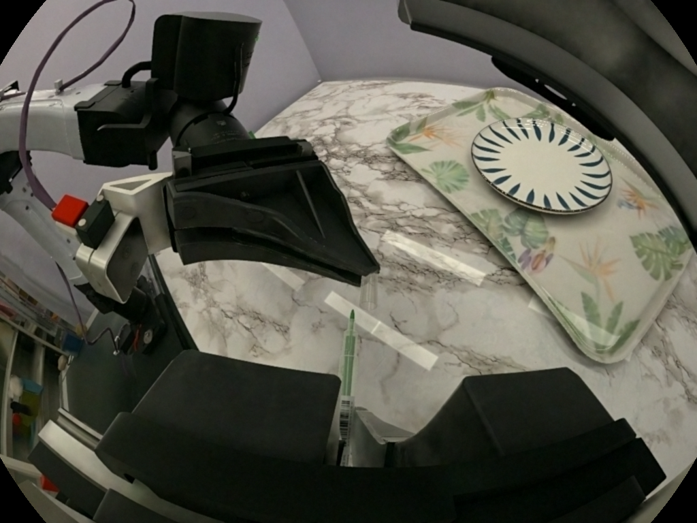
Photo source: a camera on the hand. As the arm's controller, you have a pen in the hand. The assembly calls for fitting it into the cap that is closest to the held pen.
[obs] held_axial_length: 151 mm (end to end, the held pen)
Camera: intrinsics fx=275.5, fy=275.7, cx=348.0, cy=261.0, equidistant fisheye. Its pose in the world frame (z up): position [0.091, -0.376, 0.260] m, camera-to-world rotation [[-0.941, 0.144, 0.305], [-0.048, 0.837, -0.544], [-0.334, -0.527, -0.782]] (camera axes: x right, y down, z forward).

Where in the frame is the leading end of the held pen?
(352, 309)
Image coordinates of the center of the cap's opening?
(368, 305)
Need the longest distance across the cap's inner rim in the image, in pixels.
15 px
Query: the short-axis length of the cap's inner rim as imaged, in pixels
7 px
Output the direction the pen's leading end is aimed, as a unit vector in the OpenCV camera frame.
[0.08, -0.88, 0.46]
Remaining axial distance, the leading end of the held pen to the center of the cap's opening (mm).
2.5 mm
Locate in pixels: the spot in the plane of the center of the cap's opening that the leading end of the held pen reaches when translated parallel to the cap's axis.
(353, 305)
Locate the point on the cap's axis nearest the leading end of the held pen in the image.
(368, 309)
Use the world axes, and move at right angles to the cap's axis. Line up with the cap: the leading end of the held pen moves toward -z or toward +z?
-z
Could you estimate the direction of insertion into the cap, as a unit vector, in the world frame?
[0.00, -0.99, -0.11]
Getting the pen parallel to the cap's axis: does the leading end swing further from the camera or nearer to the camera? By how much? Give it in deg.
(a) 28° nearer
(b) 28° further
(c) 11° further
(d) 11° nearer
c
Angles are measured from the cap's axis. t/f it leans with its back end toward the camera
false
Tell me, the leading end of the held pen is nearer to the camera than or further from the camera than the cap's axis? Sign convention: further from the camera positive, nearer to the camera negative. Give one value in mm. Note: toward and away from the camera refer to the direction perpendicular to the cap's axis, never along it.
0.4
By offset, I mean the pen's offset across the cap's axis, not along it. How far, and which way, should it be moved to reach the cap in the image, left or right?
8.5 mm right
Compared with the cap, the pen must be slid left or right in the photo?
Right
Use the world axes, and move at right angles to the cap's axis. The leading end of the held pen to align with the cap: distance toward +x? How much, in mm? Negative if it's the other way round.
-8.2
